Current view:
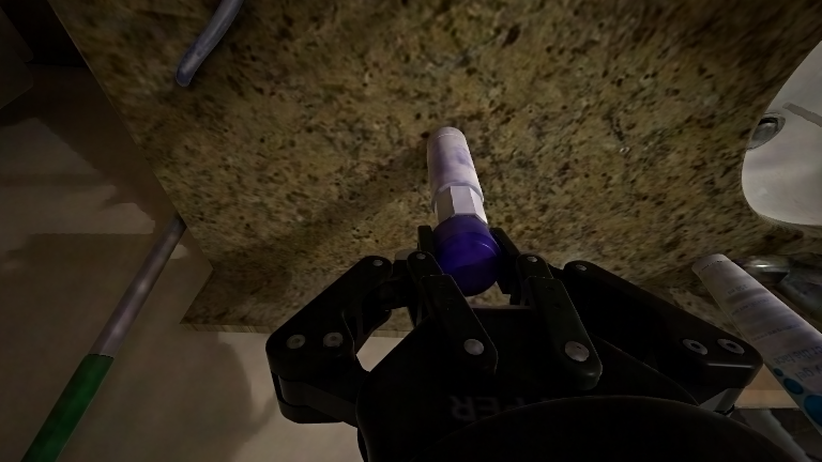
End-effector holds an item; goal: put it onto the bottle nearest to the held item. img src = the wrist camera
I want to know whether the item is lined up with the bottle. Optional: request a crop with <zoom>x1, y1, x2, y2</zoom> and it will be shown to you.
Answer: <zoom>370, 200, 500, 330</zoom>
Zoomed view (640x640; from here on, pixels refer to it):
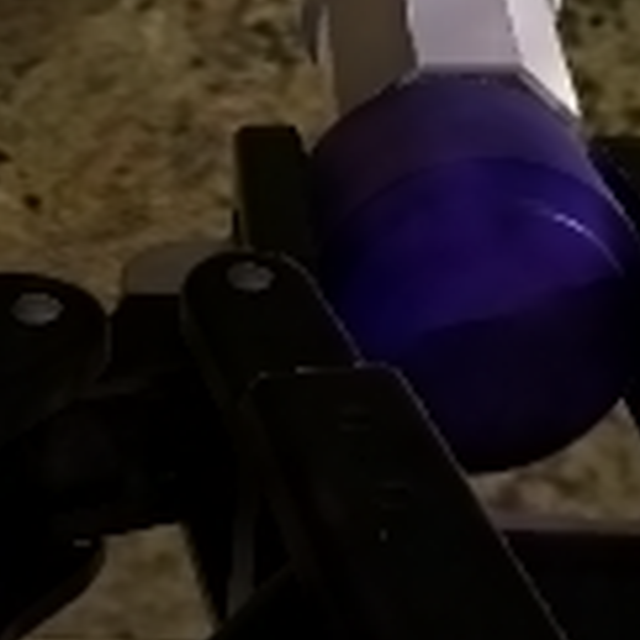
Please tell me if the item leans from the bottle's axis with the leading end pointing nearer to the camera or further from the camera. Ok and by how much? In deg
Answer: 21° further
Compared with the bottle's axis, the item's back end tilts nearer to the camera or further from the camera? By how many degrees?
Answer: 21° nearer
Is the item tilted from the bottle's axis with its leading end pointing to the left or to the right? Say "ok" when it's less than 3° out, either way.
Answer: Left
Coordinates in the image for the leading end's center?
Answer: (437, 216)
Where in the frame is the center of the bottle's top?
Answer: (454, 156)
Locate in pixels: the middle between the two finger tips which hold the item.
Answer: (434, 195)
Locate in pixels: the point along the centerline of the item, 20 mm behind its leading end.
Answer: (470, 295)
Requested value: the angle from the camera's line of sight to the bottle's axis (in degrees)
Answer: 45
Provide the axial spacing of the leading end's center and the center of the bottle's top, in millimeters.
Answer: 9
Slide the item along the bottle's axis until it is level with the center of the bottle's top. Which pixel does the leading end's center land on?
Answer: (427, 161)
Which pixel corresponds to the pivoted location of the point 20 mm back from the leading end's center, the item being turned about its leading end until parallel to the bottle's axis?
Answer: (460, 348)
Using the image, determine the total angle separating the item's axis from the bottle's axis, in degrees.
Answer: 21
